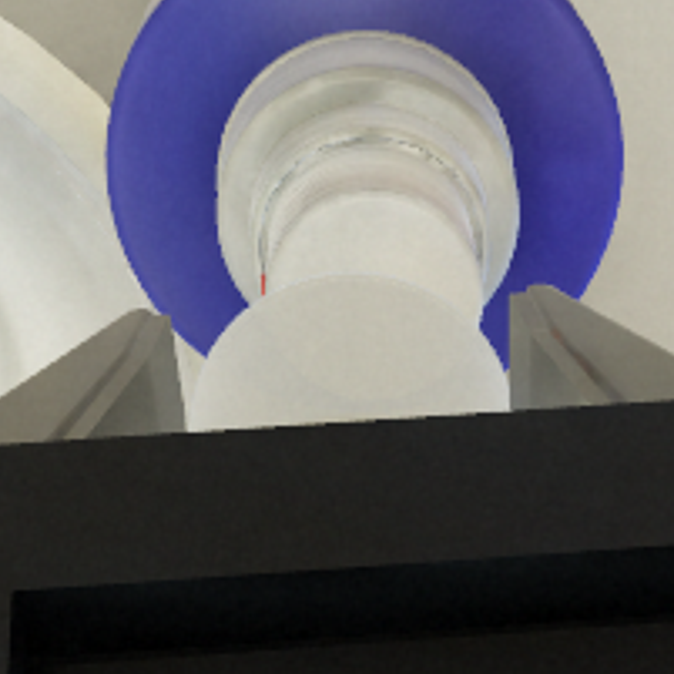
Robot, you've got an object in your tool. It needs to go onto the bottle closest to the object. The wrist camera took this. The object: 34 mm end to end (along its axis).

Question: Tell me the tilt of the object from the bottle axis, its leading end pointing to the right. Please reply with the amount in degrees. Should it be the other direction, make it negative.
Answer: 1
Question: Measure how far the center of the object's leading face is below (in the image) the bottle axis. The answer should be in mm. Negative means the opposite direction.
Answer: 1.9
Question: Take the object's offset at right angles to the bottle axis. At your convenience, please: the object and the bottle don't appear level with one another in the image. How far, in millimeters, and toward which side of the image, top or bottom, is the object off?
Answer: Toward the bottom, 1.9 mm
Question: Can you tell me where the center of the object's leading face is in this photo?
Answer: [352, 427]
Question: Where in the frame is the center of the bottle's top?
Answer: [374, 298]
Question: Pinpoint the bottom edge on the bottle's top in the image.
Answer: [375, 404]
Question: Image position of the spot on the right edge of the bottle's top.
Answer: [484, 296]
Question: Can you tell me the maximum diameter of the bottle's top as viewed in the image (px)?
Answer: 220
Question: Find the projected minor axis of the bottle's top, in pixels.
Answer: 211
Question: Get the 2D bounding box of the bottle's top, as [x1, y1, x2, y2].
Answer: [264, 191, 482, 404]
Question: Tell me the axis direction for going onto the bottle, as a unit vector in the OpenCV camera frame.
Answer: [-0.08, -0.25, 0.97]
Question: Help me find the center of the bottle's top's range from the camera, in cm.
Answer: 20.8 cm
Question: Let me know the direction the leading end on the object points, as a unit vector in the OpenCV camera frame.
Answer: [-0.07, -0.24, 0.97]
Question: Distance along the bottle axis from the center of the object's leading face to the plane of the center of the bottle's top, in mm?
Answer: Unclear when looking along the axis: roughly 18 to 40 mm. A side view would help.
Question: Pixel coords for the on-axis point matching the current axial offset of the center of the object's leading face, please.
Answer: [384, 400]
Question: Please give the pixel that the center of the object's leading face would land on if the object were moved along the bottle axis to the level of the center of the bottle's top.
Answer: [346, 322]
